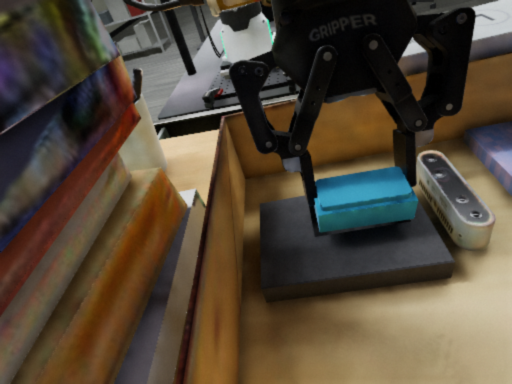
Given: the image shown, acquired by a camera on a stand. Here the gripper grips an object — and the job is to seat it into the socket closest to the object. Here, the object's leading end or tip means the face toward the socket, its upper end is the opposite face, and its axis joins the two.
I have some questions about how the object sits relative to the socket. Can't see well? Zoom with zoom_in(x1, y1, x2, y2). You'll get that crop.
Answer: zoom_in(220, 130, 440, 350)
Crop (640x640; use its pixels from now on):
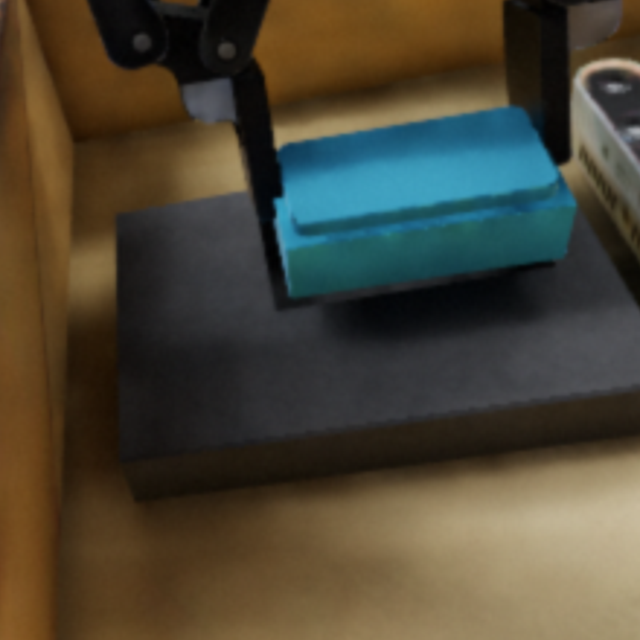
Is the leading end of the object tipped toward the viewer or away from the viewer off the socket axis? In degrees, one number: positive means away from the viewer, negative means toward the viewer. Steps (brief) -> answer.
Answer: Leading end at (408, 228)
20 mm back along its center line: (410, 173)
If it were straight, that would be at (405, 168)
The difference has a component of 5.5 px toward the viewer
At about 2.82 px/mm, that's 5.5 / 2.82 = 2.0 mm
Its upper end leans asin(2.0 / 20) = 6° that way, so its leading end points away from the viewer
So: +6
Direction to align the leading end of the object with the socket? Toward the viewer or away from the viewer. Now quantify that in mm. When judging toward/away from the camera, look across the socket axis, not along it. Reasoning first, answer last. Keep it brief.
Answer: Leading end at (408, 228), socket at (395, 238)
Gap along the axis ≈ 11.7 mm
Pushed straight in, it lands at (409, 260)
Its miss has a component of 22.9 px toward the viewer
Scale that way ≈ 2.77 px/mm
Offset = 22.9 / 2.77 = 8.3 mm
So: 8.3 mm away
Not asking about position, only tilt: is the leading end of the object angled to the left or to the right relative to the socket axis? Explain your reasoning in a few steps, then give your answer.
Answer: Leading end at (408, 228)
20 mm back along its center line: (410, 173)
If it were straight, that would be at (405, 168)
The difference has a component of 4.9 px to the right
At about 4.48 px/mm, that's 4.9 / 4.48 = 1.1 mm
Its upper end leans asin(1.1 / 20) = 3° that way, so its leading end points to the left
So: Left
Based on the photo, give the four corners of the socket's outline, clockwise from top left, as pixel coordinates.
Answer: (257, 214), (506, 170), (556, 265), (275, 311)
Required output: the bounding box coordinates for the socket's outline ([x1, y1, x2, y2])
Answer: [257, 170, 556, 311]
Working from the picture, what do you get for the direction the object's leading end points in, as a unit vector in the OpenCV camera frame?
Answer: [0.20, 0.67, 0.71]
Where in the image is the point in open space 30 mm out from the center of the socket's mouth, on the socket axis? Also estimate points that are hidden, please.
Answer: (390, 152)
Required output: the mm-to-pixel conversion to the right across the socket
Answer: 4.0
